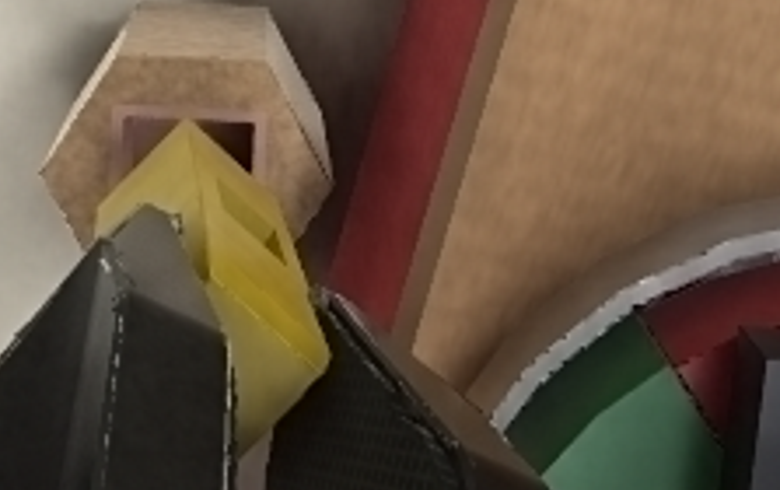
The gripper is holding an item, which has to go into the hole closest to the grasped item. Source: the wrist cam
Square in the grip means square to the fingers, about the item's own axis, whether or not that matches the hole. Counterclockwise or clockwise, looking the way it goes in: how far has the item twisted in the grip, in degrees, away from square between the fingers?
clockwise, 15 degrees
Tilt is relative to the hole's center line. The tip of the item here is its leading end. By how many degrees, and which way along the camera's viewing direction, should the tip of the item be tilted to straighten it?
3° toward the camera
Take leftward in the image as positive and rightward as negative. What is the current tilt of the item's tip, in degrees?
6°
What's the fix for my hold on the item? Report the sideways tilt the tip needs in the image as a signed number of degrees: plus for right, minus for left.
6°
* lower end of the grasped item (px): x=187, y=204
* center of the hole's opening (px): x=186, y=182
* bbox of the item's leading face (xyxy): [95, 115, 278, 291]
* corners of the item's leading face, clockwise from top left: x=186, y=115, x=278, y=200, x=188, y=291, x=95, y=208
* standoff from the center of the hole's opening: 6 mm
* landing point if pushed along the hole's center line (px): x=190, y=184
